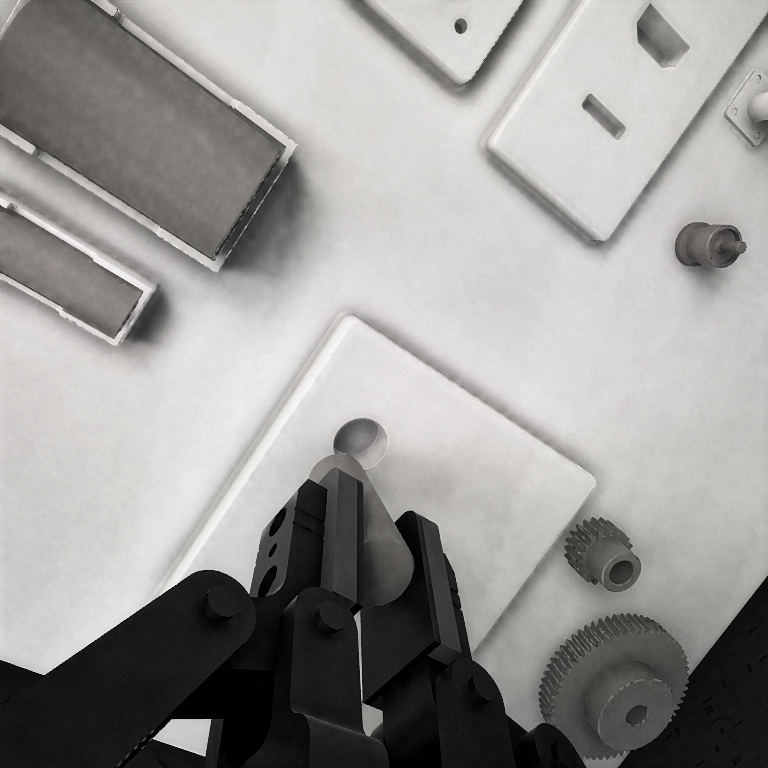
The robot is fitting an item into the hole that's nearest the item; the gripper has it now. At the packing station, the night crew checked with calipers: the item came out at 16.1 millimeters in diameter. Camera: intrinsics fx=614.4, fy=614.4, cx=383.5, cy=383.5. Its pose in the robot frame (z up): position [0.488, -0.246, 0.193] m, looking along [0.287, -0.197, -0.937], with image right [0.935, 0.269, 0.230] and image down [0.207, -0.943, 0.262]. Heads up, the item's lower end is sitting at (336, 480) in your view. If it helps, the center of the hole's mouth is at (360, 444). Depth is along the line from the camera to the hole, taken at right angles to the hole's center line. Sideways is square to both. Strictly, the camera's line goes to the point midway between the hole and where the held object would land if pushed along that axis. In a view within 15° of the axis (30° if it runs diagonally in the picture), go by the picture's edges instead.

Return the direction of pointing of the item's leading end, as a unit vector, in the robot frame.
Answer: [0.00, -0.03, -1.00]
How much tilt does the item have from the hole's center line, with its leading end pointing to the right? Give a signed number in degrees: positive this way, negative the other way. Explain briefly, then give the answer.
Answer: Leading end at (336, 480)
30 mm back along its center line: (358, 530)
If it were straight, that would be at (357, 533)
The difference has a component of 2.6 px to the right
At about 4.34 px/mm, that's 2.6 / 4.34 = 0.6 mm
Its tail end leans asin(0.6 / 30) = 1° that way, so its leading end points to the left
Final answer: -1
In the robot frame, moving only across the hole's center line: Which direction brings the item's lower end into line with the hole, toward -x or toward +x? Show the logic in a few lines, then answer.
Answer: Move to the right ≈ 10.8 mm, along [0.79, 0.62, 0.00]
Move further from the camera ≈ 0.8 mm, along [0.62, -0.79, 0.00]
x: 10.8 × 0.79 + 0.8 × 0.62 = 9.0 mm
Final answer: +x
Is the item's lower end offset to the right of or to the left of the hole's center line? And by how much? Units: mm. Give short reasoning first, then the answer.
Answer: Leading end at (336, 480), hole at (360, 444)
Gap along the axis ≈ 17.1 mm
Pushed straight in, it lands at (327, 457)
Its miss has a component of 35.5 px to the left
Scale that way ≈ 3.29 px/mm
Offset = 35.5 / 3.29 = 10.8 mm
Final answer: left, 10.8 mm
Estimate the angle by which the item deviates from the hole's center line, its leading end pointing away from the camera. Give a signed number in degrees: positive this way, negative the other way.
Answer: 1
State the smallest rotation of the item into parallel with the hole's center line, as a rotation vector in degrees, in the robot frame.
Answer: [2, 0, 0]
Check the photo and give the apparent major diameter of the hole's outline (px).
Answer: 55 px
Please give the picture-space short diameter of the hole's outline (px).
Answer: 50 px
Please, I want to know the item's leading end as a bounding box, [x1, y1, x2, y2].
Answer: [308, 453, 364, 507]
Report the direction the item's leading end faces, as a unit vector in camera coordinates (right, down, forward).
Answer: [-0.24, -0.23, 0.94]
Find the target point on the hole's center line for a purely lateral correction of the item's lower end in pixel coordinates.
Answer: (372, 466)
